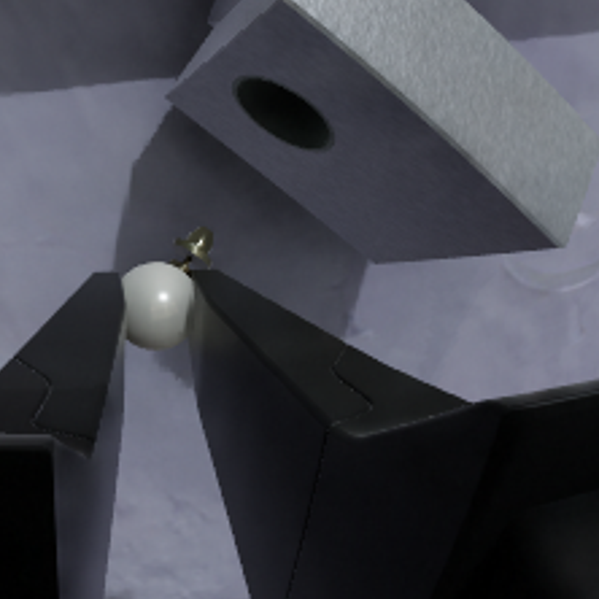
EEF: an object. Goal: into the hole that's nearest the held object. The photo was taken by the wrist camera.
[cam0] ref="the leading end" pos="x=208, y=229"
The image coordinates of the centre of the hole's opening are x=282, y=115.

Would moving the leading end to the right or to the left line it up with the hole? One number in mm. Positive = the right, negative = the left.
0

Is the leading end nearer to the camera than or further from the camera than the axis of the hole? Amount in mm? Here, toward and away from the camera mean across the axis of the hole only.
Further, 3 mm

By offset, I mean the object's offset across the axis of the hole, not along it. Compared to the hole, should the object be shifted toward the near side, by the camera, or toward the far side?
Toward the near side, 3 mm.

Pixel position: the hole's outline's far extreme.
x=271, y=133

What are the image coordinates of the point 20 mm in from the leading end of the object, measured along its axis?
x=132, y=340

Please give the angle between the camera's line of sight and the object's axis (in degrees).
75°

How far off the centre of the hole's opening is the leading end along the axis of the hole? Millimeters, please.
21 mm

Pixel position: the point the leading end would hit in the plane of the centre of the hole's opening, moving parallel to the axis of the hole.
x=278, y=121
